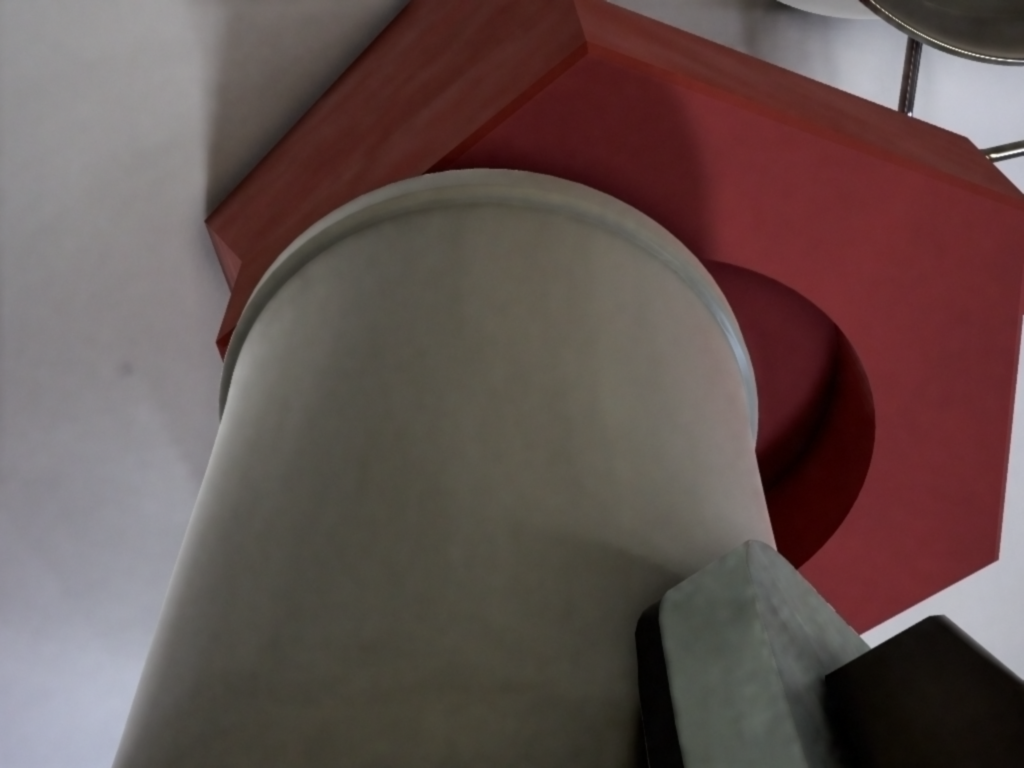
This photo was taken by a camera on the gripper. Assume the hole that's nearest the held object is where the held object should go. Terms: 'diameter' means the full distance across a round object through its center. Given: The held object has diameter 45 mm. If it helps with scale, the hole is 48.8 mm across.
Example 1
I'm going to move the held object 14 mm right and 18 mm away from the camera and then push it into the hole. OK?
No. Swing the held object's tail end 2° right and 3° away from the camera, pivoting on its leading end. Then make that move, and guide it straight in.

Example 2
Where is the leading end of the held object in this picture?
(489, 408)

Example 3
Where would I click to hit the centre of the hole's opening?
(641, 464)

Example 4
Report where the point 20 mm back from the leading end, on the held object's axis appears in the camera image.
(483, 555)

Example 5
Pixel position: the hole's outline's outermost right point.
(875, 430)

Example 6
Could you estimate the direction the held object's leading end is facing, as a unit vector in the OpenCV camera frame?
[0.01, -0.51, 0.86]

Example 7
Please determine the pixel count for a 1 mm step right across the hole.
9.6

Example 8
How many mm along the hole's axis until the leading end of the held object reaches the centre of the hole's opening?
12 mm

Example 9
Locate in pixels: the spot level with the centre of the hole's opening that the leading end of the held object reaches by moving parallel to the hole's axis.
(486, 336)

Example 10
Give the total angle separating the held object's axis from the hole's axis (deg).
4
